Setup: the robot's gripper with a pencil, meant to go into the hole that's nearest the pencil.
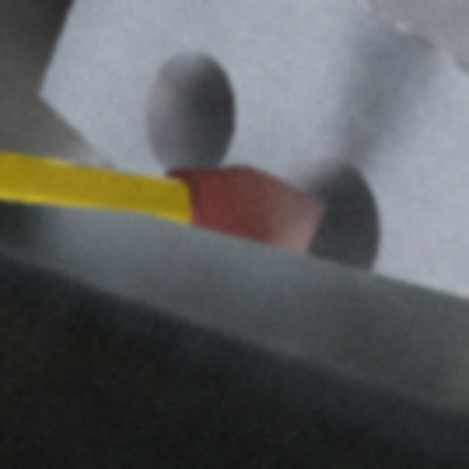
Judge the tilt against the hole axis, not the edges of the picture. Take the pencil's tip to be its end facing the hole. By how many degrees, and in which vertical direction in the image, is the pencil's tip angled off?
7° down

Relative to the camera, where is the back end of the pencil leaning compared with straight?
Away from the camera

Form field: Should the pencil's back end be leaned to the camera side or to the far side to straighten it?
The back end should be leaned 5° to the camera side.
